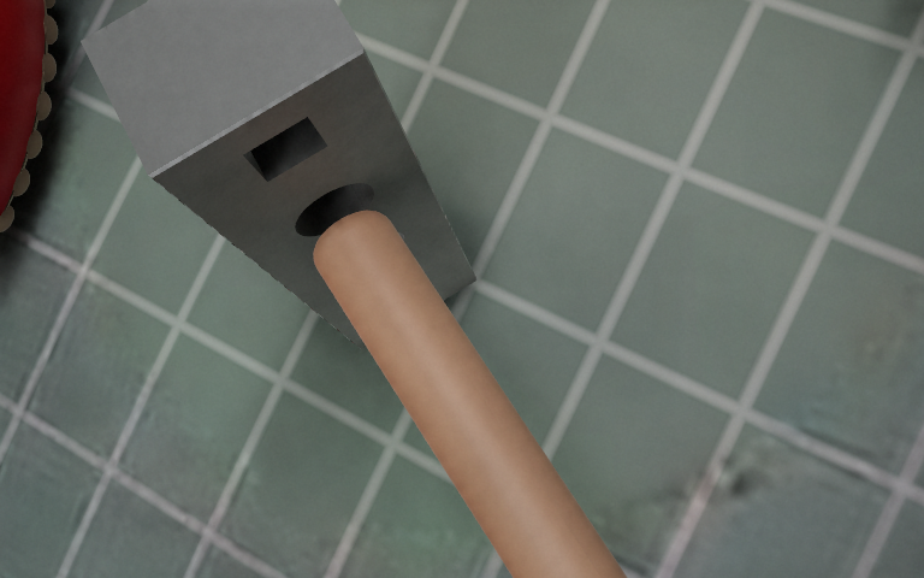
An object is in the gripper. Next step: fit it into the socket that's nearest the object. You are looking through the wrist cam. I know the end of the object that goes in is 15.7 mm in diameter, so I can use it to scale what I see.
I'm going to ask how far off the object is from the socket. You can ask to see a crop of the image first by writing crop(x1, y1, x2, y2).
crop(170, 80, 600, 510)
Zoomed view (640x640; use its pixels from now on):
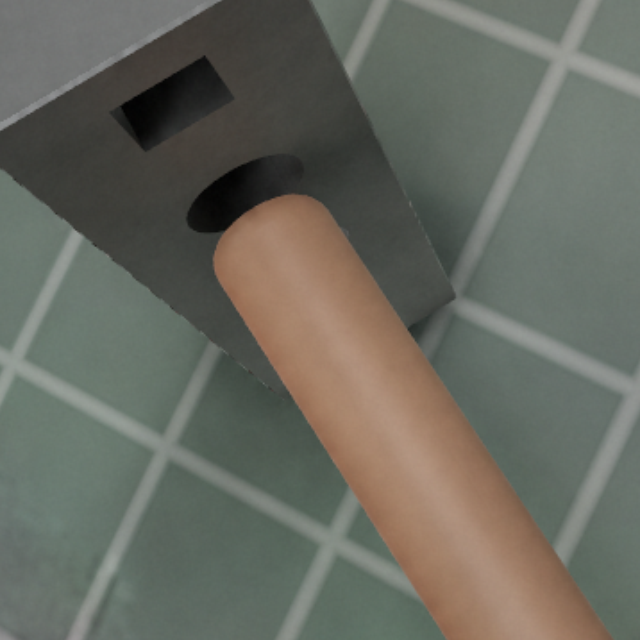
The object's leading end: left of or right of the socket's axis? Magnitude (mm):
0.3 mm left
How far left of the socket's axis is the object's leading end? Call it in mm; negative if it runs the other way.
0.3
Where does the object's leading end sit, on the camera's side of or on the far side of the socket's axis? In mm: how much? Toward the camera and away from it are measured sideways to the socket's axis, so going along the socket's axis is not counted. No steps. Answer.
4.1 mm to the camera's side
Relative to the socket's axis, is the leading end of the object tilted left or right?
left
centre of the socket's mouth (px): (246, 194)
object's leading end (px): (258, 222)
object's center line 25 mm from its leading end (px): (366, 388)
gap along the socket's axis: 5.9 mm
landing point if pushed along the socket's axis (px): (236, 183)
